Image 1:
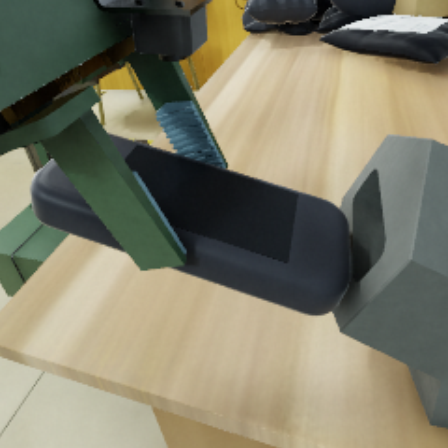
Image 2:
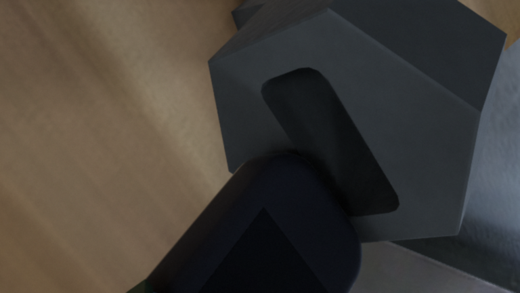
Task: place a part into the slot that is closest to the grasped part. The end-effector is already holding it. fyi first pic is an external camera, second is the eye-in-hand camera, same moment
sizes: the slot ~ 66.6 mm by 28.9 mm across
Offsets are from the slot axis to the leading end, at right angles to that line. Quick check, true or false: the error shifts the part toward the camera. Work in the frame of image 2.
False

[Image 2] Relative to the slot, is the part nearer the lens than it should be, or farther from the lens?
Farther

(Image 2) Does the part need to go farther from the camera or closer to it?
Closer to the camera, by 23.0 mm.

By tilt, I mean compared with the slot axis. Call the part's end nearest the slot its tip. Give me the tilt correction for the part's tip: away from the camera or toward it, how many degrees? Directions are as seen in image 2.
Away from the camera, 8°

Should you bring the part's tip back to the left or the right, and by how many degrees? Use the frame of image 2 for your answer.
The left, 4°

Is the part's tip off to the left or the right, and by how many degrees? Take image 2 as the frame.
The right, 4°
